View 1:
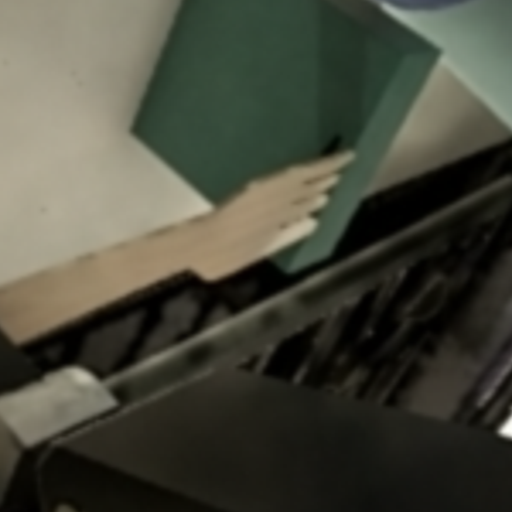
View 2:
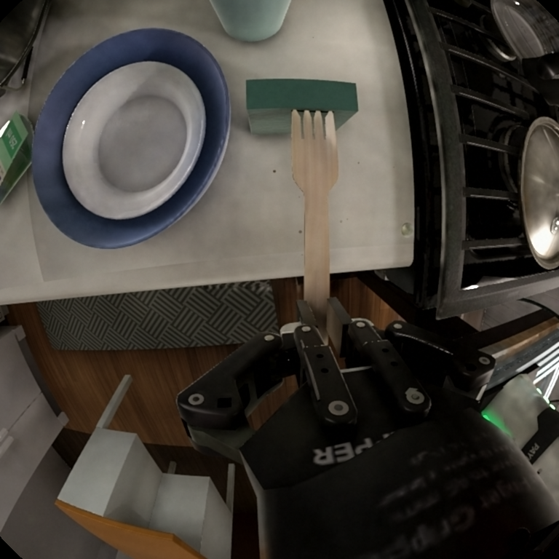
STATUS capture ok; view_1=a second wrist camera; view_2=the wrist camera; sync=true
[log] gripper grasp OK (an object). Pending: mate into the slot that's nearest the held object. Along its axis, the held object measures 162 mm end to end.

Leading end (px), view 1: (331, 189)
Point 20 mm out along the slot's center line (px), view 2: (314, 139)
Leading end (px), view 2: (312, 110)
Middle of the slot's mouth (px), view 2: (312, 111)
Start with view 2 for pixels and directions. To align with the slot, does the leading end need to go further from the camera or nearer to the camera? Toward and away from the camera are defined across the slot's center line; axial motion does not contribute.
Further
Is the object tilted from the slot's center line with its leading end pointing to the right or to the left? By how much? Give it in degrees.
0°
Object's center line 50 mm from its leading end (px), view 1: (212, 236)
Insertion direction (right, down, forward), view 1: [0.65, -0.22, 0.73]
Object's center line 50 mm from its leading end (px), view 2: (315, 187)
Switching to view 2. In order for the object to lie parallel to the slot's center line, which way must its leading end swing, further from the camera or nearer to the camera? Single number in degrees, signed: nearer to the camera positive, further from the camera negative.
+3
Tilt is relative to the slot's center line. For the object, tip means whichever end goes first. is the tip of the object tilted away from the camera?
yes
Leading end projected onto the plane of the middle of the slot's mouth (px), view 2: (312, 108)
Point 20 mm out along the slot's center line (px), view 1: (268, 191)
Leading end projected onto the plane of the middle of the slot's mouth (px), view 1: (335, 188)
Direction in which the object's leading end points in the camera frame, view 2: [-0.03, -0.97, -0.25]
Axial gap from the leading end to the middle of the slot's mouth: 1.8 mm
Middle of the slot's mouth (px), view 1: (314, 177)
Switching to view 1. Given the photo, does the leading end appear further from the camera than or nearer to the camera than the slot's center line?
Nearer
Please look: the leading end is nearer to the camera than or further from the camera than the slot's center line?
Nearer
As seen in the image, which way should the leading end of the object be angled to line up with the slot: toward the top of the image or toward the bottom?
bottom
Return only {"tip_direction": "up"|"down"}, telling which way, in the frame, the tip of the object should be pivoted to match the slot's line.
{"tip_direction": "down"}
